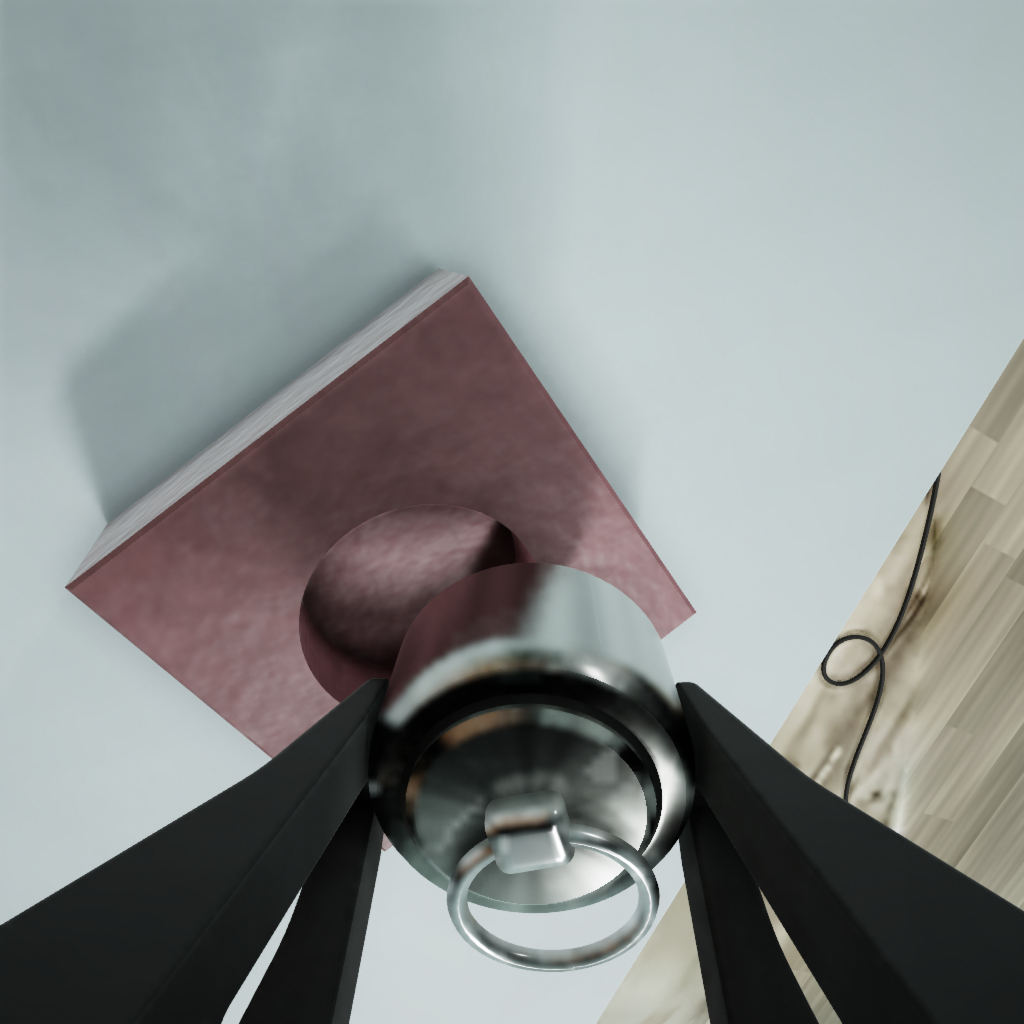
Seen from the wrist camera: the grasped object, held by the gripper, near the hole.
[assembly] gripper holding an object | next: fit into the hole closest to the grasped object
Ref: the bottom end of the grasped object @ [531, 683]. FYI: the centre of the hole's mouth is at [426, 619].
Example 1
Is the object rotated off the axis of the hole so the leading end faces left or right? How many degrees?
16° right
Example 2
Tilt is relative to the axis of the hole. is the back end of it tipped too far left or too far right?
left
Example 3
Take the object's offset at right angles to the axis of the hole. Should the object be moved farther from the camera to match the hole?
No
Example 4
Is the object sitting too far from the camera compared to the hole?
Yes
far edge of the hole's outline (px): [467, 711]
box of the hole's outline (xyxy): [298, 503, 543, 723]
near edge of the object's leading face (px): [489, 565]
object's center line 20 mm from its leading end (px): [530, 766]
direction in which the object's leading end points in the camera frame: [0.03, -0.36, 0.93]
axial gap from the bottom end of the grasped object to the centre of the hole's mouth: 20.8 mm
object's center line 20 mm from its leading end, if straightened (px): [572, 762]
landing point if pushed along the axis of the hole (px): [500, 622]
